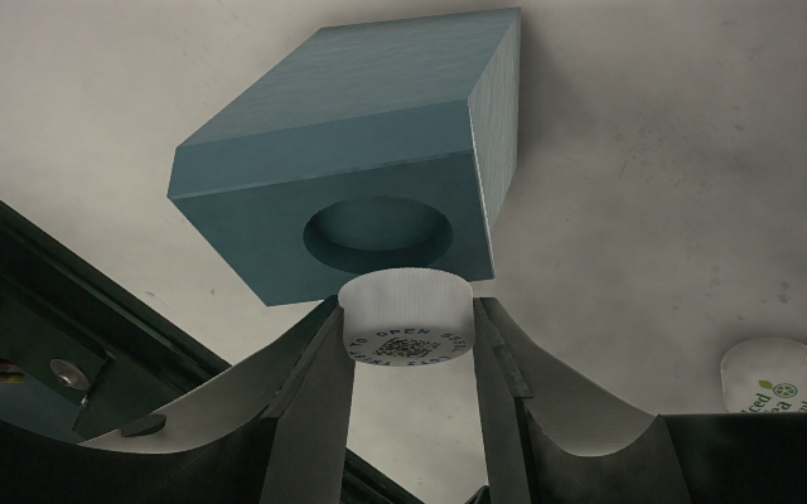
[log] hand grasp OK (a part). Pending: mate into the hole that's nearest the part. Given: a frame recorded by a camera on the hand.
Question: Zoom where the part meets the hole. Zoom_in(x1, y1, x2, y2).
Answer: zoom_in(200, 100, 540, 440)
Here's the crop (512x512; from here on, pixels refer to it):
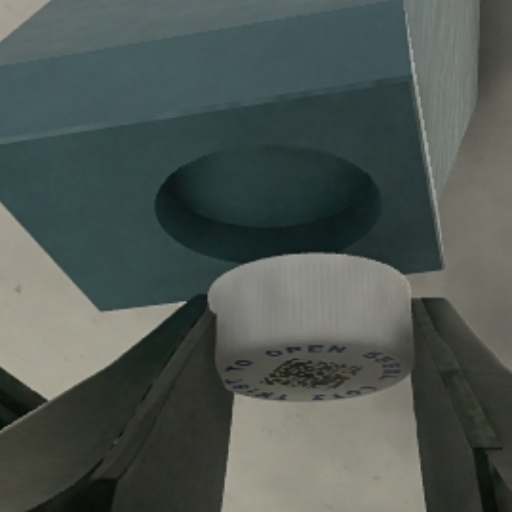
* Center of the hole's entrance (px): (268, 210)
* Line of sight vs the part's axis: 68°

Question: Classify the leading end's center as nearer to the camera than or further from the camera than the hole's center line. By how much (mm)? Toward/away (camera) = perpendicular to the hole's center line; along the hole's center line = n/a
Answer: 3.2 mm further

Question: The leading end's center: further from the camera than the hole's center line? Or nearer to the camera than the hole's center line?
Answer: Further
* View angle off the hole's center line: 58°
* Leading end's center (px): (309, 295)
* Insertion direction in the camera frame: [-0.03, -0.86, 0.51]

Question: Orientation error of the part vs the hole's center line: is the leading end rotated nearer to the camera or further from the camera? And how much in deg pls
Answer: 4° nearer

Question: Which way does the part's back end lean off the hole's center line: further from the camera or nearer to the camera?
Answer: Further
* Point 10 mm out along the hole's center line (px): (269, 267)
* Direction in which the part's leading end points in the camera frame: [-0.03, -0.90, 0.44]
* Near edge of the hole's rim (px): (264, 144)
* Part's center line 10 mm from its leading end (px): (311, 358)
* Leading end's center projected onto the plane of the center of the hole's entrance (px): (306, 220)
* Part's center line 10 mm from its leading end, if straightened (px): (311, 356)

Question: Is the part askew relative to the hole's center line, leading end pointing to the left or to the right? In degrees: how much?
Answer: 0°
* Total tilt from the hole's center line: 4°
